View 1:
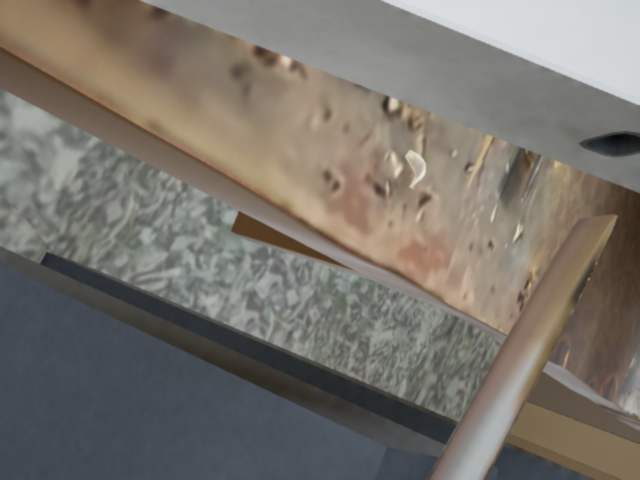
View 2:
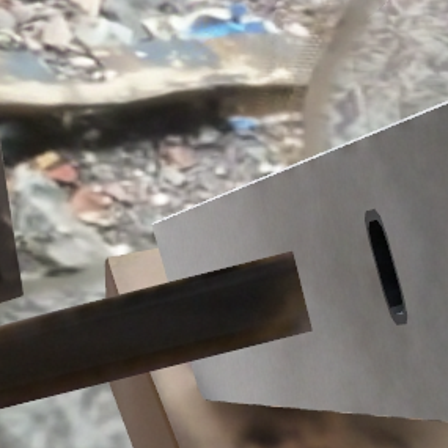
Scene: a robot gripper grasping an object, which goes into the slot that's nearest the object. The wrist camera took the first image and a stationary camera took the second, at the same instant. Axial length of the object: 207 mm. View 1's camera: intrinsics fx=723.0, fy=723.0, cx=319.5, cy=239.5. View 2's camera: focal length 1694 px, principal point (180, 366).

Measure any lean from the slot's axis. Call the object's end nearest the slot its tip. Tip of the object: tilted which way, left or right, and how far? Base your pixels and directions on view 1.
10.0° to the right
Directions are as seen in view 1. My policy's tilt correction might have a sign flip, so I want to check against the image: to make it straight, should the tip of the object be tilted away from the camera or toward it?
The tip should be tilted toward the camera.
